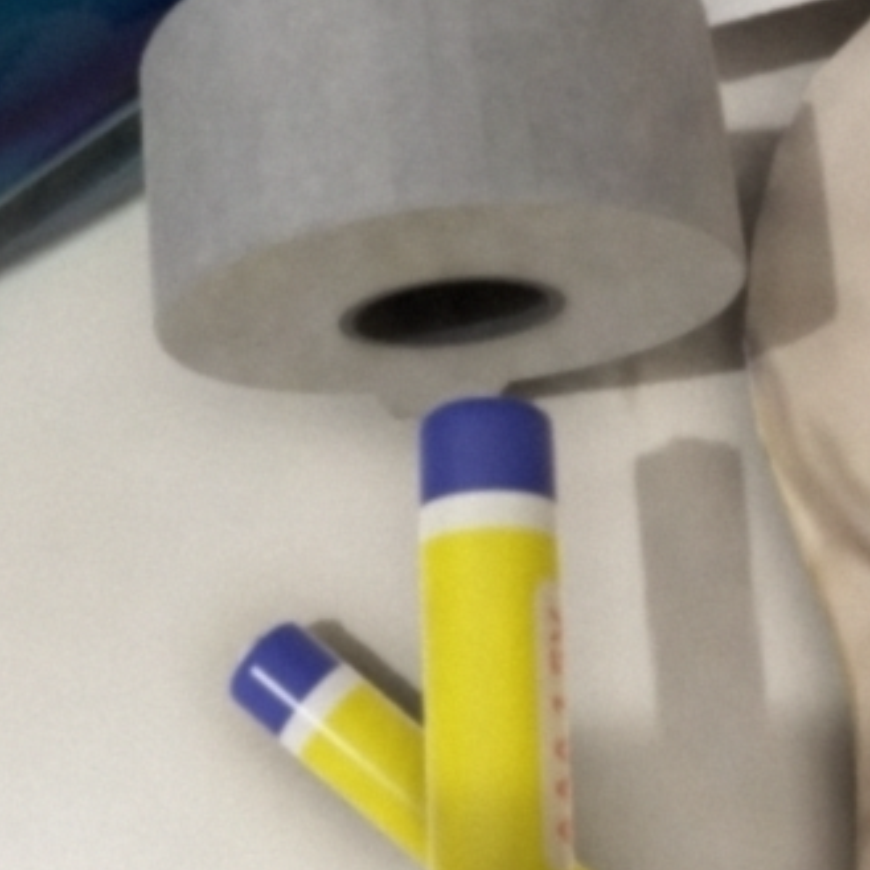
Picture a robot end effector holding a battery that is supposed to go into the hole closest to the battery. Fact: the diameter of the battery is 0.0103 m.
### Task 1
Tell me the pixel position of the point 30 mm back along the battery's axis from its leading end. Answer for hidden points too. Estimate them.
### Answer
(498, 794)
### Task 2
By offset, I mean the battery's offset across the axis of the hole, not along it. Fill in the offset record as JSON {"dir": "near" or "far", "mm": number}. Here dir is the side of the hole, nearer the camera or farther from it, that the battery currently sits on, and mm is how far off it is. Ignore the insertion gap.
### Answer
{"dir": "near", "mm": 5}
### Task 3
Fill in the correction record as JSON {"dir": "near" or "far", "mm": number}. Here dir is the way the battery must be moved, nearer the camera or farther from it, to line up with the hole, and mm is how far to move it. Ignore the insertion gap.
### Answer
{"dir": "far", "mm": 5}
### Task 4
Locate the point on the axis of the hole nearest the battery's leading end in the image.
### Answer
(463, 420)
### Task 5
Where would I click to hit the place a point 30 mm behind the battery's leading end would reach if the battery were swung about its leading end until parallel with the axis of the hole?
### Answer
(528, 793)
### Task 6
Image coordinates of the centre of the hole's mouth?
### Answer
(452, 314)
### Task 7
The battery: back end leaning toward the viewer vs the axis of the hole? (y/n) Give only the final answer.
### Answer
yes
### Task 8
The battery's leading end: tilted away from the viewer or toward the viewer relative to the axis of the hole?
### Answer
away
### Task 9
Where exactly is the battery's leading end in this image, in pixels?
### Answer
(485, 401)
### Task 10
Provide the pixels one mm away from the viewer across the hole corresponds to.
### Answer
3.8
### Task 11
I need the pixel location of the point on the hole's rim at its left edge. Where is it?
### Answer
(352, 326)
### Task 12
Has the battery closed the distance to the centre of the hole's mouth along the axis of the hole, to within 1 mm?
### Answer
no
